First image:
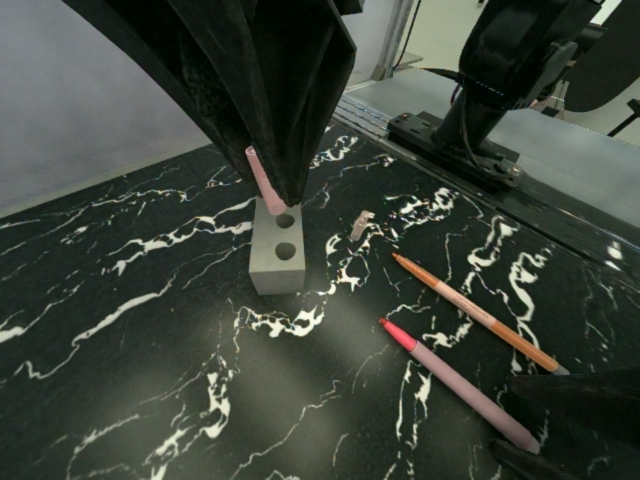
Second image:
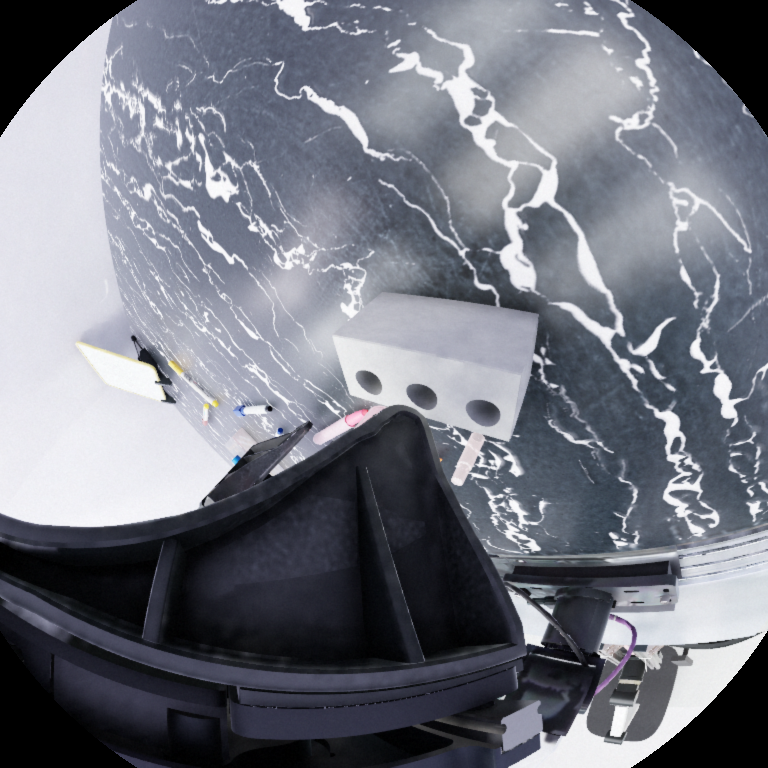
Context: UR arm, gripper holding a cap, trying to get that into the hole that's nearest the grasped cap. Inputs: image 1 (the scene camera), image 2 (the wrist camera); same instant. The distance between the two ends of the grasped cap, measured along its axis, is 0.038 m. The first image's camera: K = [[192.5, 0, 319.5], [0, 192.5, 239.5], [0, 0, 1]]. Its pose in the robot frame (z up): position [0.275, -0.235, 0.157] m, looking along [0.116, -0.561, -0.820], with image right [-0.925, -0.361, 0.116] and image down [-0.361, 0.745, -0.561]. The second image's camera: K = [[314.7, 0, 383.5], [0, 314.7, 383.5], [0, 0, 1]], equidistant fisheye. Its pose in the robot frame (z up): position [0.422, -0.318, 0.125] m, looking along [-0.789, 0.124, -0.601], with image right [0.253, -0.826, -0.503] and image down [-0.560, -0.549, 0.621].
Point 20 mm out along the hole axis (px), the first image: x=284, y=201
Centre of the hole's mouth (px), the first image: x=285, y=220
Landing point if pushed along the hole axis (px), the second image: x=407, y=385
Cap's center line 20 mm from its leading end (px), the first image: x=268, y=181
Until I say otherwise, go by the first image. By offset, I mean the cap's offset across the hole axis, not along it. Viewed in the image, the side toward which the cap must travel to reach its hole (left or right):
Right
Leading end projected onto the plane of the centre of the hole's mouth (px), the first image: x=279, y=227
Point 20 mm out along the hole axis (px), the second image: x=398, y=431
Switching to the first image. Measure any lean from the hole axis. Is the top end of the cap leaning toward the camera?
No
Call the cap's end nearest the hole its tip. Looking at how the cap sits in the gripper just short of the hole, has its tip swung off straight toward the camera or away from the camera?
Its tip has swung 9° toward the camera.
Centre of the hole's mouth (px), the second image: x=422, y=396
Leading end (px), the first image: x=277, y=209
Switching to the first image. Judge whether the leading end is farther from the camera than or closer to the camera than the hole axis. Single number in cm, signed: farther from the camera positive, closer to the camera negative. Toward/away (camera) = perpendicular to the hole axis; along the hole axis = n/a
-0.6
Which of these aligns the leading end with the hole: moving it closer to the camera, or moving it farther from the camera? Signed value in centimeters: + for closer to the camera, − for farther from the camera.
-0.6
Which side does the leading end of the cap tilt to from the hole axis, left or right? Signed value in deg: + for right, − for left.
11
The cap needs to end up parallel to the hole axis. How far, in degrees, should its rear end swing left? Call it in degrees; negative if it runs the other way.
-11
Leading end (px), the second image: x=383, y=418
